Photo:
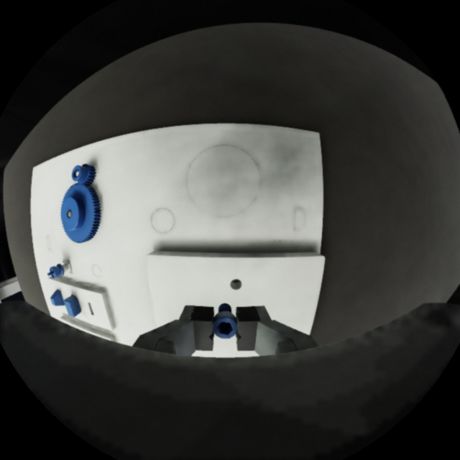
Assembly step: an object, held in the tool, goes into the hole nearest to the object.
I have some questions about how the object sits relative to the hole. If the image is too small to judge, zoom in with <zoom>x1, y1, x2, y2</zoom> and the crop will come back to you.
<zoom>160, 250, 270, 360</zoom>
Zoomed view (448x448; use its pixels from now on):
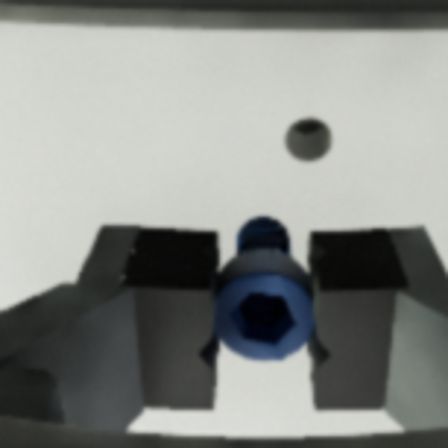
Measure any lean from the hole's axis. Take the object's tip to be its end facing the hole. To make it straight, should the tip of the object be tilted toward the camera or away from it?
The tip should be tilted 12° toward the camera.
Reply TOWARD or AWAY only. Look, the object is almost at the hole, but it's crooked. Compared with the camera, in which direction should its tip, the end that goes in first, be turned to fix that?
TOWARD
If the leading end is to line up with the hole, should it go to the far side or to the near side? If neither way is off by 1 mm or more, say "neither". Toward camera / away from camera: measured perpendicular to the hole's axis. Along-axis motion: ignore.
near side
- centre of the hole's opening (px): [308, 140]
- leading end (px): [263, 239]
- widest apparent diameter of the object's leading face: 53 px
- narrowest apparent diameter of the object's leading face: 47 px
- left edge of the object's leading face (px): [236, 239]
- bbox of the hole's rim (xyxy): [285, 119, 332, 160]
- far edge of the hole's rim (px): [308, 161]
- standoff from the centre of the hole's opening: 31.7 mm
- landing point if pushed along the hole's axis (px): [267, 154]
